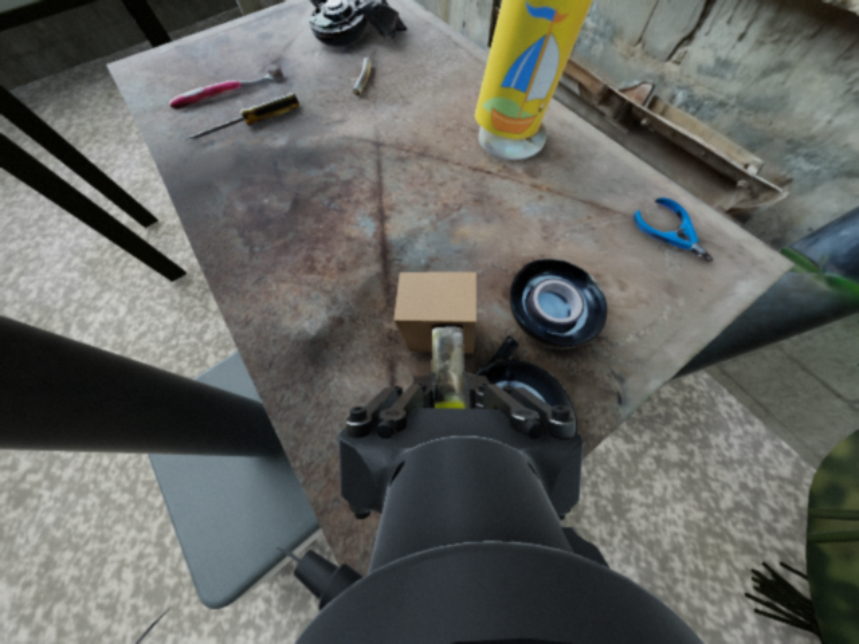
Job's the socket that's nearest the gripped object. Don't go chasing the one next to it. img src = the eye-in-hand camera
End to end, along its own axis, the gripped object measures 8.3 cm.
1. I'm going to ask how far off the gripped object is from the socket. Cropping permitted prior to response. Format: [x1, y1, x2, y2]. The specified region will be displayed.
[380, 300, 520, 440]
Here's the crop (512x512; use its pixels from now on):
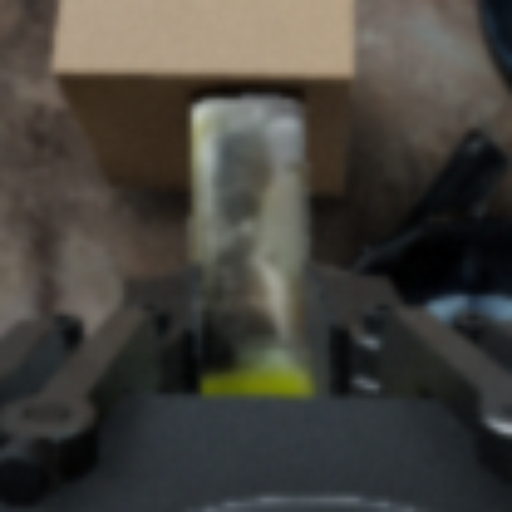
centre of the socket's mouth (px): [246, 98]
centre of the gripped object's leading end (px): [246, 107]
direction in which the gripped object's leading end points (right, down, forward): [0.00, -0.85, 0.52]
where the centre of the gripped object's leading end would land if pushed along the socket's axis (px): [247, 91]
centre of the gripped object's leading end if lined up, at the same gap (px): [246, 115]
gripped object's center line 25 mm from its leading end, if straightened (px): [241, 215]

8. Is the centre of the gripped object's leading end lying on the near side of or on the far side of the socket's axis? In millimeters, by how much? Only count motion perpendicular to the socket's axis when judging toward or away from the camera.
Unclear from this view: somewhere between 14 mm to the near side and 2 mm to the near side. I'd look again from closer, or from another side.

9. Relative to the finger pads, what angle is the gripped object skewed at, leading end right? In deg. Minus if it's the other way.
0

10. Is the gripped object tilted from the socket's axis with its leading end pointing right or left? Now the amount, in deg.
4 degrees left

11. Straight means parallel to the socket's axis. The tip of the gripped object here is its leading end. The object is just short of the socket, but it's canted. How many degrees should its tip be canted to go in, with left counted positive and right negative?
-4°
